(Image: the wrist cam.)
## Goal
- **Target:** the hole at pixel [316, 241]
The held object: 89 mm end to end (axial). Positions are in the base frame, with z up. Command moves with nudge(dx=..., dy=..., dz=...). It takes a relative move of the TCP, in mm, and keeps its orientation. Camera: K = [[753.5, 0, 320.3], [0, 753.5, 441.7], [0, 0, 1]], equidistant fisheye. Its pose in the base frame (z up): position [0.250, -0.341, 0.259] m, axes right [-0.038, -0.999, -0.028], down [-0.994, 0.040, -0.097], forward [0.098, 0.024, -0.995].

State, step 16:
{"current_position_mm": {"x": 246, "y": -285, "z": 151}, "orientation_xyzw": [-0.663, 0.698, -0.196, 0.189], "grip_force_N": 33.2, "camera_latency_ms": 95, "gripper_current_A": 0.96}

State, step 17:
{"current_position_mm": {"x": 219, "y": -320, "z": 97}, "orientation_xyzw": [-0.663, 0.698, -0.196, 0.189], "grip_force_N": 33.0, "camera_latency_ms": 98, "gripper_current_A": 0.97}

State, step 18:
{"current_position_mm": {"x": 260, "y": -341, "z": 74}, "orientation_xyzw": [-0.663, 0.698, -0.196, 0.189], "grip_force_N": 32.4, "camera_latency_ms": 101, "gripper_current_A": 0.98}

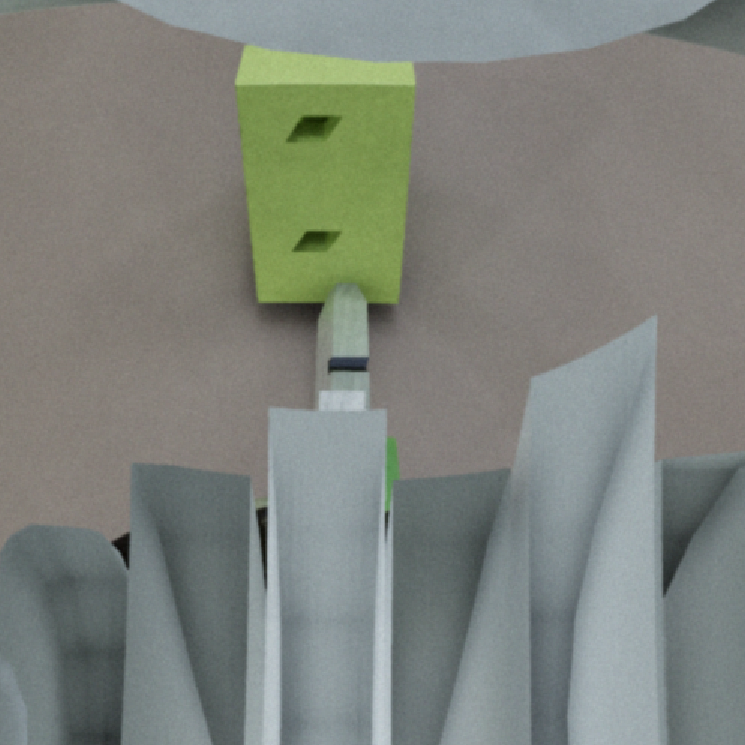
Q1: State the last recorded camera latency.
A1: 101 ms

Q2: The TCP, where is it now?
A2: {"x": 260, "y": -341, "z": 74}

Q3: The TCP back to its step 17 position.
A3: nudge(dx=-41, dy=21, dz=23)

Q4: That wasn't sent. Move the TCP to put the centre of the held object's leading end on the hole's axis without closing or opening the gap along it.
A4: nudge(dx=10, dy=8, dz=17)
